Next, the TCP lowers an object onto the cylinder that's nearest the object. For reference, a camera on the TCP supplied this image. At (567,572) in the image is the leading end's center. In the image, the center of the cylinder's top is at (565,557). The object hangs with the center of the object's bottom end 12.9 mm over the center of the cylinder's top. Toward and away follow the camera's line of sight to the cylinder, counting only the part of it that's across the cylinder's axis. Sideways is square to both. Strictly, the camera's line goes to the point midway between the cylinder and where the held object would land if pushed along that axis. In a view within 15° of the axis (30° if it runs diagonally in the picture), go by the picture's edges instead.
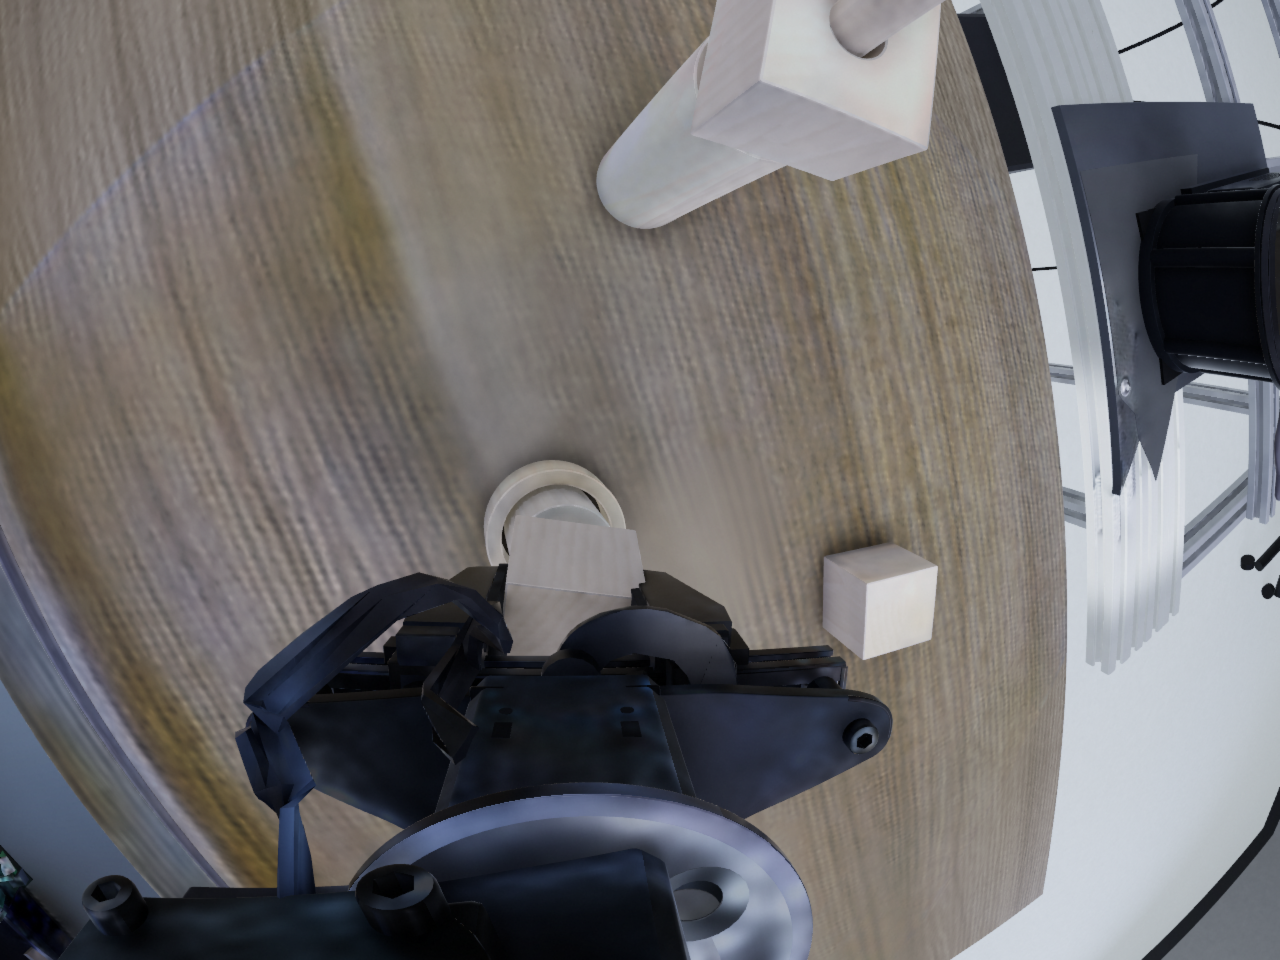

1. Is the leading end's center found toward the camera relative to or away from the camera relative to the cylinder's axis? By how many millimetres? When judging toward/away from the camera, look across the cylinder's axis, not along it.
Toward, 0.8 mm
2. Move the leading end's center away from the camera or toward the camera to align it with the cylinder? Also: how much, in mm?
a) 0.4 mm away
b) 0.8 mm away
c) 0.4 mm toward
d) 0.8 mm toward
b
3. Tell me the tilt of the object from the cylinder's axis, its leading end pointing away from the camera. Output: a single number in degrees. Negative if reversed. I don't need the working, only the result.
-8
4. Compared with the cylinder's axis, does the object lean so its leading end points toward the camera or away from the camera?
Toward
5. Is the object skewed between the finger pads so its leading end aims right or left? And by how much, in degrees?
0°
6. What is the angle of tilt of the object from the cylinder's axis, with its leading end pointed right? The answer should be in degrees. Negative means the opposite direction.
13
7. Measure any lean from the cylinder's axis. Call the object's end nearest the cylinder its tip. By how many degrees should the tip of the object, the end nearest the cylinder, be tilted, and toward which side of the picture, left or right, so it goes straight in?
13° to the left
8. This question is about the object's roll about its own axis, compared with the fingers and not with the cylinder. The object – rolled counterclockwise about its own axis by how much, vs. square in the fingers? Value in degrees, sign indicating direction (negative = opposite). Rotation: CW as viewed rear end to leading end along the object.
-9
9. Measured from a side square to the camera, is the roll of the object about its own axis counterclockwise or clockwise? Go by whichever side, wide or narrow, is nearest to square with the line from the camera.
Clockwise
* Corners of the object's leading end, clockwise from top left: (515,513), (636,529), (615,625), (504,612)
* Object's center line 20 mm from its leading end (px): (567,620)
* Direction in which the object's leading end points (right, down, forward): [-0.10, -0.42, 0.90]
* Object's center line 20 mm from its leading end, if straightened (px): (581,603)
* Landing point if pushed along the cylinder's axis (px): (560,556)
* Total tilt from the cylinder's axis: 15°
